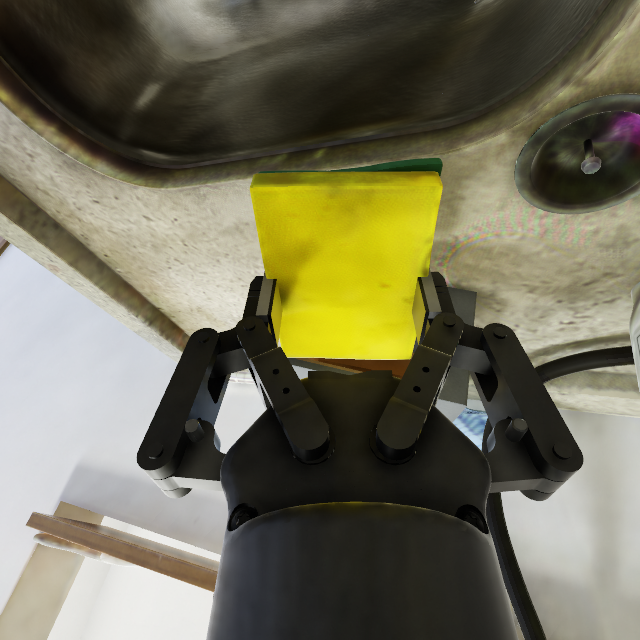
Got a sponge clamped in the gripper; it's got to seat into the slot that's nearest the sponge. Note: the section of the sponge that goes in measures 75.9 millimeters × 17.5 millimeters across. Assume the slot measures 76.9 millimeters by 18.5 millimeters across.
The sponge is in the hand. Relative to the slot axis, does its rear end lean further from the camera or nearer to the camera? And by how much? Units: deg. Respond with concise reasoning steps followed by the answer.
If it were straight, the sponge would be seen about 26° from end-on
It's seen about 39° from end-on
Its rear end leans 39 - 26 = 13° further from the camera, so its leading end points nearer to the camera
So: Further, 13°
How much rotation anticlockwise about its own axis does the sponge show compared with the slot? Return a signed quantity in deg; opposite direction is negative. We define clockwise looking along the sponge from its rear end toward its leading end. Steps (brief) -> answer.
Across its leading end, its midline runs from [284, 349] to [409, 350]
Matched to the slot, that would run from [287, 338] to [409, 361]
So it's rolled about 13° anticlockwise
So: +13
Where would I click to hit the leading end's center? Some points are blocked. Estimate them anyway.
[345, 349]
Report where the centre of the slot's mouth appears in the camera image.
[368, 359]
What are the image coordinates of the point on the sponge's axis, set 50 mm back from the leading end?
[345, 287]
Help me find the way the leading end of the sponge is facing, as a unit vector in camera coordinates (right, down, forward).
[0.05, 0.68, 0.73]
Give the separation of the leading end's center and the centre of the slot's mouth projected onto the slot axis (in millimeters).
16.7 mm
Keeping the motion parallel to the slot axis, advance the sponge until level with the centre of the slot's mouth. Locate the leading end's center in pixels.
[346, 361]
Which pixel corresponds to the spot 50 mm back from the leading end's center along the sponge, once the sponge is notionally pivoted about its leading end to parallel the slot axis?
[345, 305]
